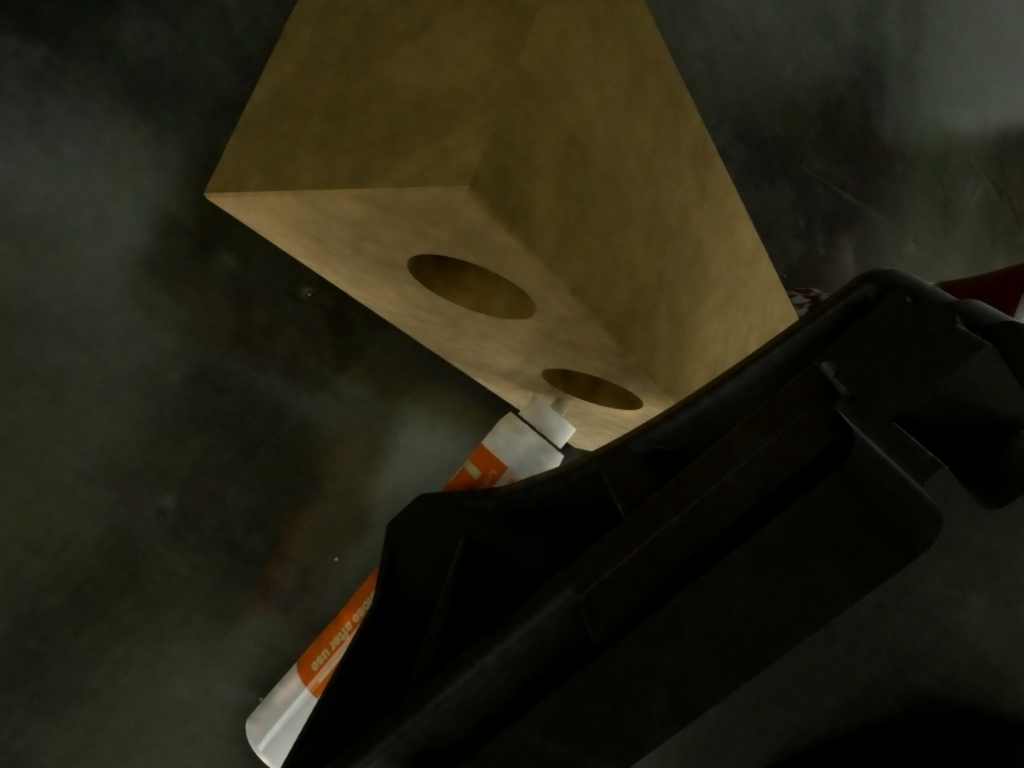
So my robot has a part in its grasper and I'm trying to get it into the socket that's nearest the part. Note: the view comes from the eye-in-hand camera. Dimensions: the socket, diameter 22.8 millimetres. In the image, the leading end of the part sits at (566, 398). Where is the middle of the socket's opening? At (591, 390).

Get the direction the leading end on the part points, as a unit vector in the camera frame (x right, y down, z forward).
[0.64, -0.77, 0.03]
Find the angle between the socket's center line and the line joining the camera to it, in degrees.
76
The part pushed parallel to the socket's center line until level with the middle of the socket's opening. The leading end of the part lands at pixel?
(568, 393)
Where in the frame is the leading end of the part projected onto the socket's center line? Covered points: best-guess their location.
(589, 395)
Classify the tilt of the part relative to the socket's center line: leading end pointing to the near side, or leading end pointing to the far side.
Near side
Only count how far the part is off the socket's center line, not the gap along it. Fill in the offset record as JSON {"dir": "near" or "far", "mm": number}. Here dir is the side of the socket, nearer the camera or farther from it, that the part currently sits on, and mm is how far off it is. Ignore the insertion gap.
{"dir": "far", "mm": 9.7}
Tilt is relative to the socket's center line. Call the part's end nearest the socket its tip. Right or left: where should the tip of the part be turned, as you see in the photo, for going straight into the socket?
left
